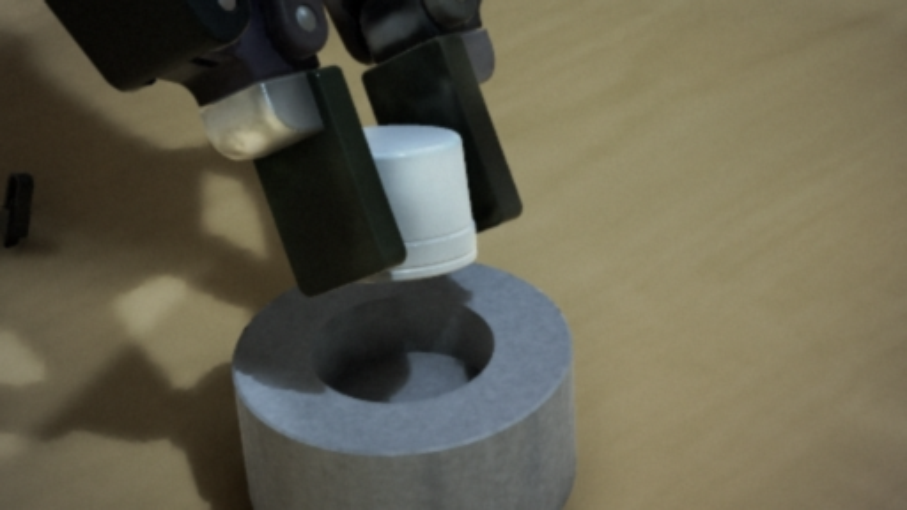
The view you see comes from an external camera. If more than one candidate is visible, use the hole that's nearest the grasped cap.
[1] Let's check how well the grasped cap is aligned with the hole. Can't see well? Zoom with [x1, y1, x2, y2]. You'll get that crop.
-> [140, 0, 640, 500]
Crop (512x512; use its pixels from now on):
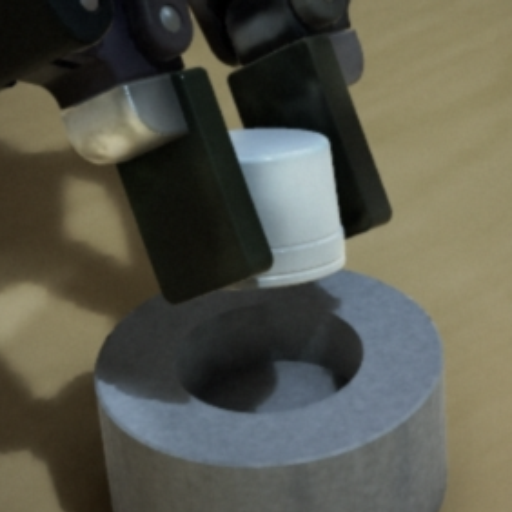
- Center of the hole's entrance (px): (268, 355)
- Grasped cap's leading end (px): (255, 267)
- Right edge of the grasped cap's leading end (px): (345, 261)
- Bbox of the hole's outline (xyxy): [173, 302, 362, 413]
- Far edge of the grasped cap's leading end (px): (253, 247)
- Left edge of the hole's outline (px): (173, 364)
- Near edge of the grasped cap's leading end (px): (258, 289)
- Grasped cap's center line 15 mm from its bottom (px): (250, 187)
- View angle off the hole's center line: 55°
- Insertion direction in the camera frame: [0.06, 0.84, 0.54]
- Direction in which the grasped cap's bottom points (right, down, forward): [0.05, 0.97, 0.24]
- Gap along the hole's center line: 21.4 mm
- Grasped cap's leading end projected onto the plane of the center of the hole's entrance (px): (264, 363)
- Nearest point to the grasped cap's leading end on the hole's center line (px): (259, 260)
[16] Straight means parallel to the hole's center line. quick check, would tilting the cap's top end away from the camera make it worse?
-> yes
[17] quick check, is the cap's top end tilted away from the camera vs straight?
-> yes
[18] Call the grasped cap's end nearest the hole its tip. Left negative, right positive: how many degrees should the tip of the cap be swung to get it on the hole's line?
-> 2°
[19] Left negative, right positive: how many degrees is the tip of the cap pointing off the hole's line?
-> -2°
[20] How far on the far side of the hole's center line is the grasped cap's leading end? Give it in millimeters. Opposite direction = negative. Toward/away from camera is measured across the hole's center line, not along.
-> -2.2
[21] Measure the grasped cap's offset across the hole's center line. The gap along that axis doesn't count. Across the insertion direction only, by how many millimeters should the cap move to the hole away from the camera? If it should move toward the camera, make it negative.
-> +2.2 mm
